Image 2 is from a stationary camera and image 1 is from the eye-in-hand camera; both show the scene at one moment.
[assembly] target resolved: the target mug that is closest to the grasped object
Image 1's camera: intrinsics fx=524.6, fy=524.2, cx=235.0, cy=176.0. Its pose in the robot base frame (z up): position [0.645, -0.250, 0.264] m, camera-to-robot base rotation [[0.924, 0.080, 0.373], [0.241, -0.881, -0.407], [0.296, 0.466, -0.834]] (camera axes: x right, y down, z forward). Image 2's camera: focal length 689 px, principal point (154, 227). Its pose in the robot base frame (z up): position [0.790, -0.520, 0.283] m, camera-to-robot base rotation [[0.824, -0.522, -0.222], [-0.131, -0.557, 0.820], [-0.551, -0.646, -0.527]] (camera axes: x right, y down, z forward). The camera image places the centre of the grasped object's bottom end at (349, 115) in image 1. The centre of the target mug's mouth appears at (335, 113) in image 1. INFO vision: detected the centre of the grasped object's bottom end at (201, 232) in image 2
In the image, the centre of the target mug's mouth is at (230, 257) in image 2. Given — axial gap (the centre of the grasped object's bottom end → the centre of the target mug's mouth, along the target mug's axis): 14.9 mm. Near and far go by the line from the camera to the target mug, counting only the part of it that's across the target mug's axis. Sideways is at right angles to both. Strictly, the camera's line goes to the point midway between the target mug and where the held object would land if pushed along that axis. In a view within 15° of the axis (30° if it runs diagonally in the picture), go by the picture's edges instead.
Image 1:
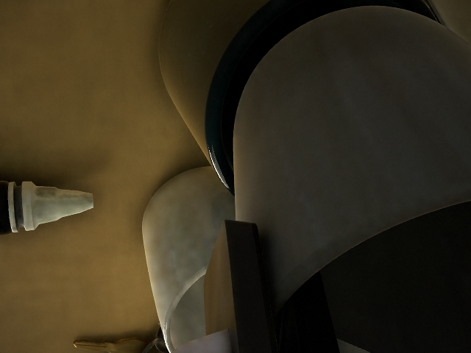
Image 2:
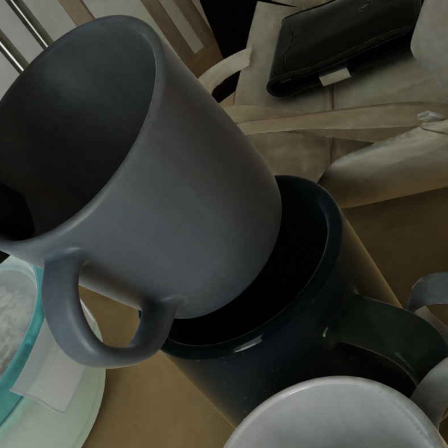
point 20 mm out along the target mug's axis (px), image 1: (363, 136)
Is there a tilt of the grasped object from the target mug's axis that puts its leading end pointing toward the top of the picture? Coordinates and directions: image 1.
yes
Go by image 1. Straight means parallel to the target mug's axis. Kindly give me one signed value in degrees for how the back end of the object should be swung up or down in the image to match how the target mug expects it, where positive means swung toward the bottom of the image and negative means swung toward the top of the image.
-15°
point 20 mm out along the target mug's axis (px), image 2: (205, 225)
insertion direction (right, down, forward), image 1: [-0.30, -0.47, 0.83]
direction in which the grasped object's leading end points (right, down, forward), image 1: [-0.10, -0.64, 0.76]
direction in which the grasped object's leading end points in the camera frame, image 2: [0.62, 0.42, 0.67]
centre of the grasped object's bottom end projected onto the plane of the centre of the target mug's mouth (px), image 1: (329, 100)
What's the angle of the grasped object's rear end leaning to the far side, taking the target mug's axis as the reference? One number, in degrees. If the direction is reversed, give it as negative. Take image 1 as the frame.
-2
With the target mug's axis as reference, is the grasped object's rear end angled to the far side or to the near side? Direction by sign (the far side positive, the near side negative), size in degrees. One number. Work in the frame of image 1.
-2
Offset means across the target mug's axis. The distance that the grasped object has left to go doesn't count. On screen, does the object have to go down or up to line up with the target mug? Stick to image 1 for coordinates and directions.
Down
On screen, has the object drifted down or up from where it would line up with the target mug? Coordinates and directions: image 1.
Up
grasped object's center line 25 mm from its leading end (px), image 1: (373, 163)
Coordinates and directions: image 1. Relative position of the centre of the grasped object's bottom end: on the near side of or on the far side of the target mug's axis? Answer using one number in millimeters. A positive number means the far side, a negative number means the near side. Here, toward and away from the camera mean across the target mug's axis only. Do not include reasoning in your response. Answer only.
-6
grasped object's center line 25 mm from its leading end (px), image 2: (164, 205)
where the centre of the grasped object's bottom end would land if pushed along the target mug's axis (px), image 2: (219, 255)
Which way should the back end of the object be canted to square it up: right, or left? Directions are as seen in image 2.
It should be canted right.
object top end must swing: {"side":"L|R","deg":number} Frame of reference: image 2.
{"side":"R","deg":10}
